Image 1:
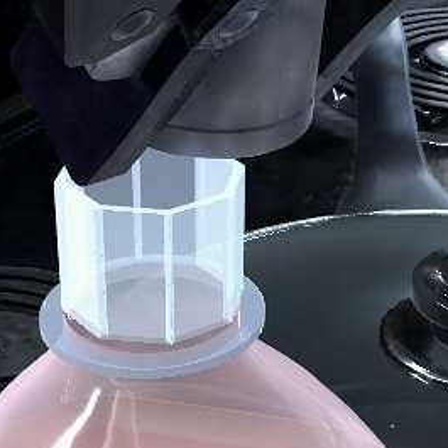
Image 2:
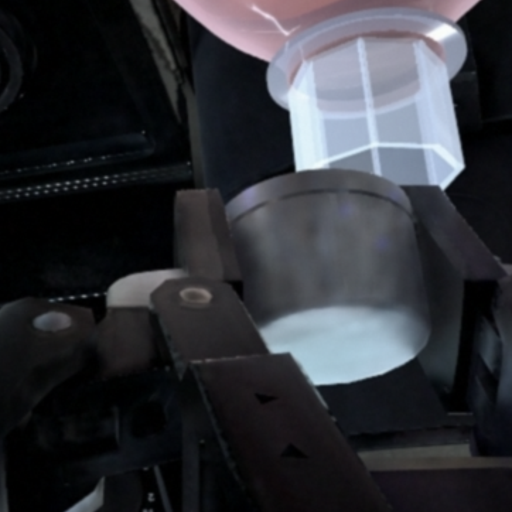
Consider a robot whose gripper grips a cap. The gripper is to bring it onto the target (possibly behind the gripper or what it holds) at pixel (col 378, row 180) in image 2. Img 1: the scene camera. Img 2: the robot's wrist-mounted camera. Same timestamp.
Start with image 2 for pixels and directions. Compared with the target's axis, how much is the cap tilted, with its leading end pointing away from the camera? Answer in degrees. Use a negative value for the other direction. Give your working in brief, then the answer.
If it were straight, the cap would be seen about 66° from end-on
It's seen about 58° from end-on
Its tail end leans 66 - 58 = 8° towards the camera, so its leading end points away from the camera
So: +8
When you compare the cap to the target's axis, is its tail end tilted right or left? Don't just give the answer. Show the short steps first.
Leading end at (310, 221)
20 mm back along its center line: (327, 328)
If it were straight, that would be at (324, 335)
The difference has a component of 4.7 px right
At about 6.56 px/mm, that's 4.7 / 6.56 = 0.7 mm
Its tail end leans asin(0.7 / 20) = 2° that way, so its leading end points left
So: right
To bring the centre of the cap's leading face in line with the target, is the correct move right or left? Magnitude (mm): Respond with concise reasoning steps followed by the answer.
Leading end at (310, 221), target at (378, 180)
Gap along the axis ≈ 6.0 mm
Pushed straight on, it lands at (306, 188)
Its miss has a component of 72.4 px left
Scale that way ≈ 6.17 px/mm
Offset = 72.4 / 6.17 = 11.7 mm
So: 11.7 mm right
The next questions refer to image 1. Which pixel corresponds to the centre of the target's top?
(150, 172)
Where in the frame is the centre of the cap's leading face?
(201, 105)
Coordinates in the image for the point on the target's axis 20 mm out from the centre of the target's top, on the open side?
(147, 30)
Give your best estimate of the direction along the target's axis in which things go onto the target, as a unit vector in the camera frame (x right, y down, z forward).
[-0.02, 0.83, 0.56]
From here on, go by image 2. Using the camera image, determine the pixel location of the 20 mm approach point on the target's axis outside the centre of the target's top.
(395, 293)
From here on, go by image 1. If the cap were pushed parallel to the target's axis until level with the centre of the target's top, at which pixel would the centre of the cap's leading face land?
(201, 144)
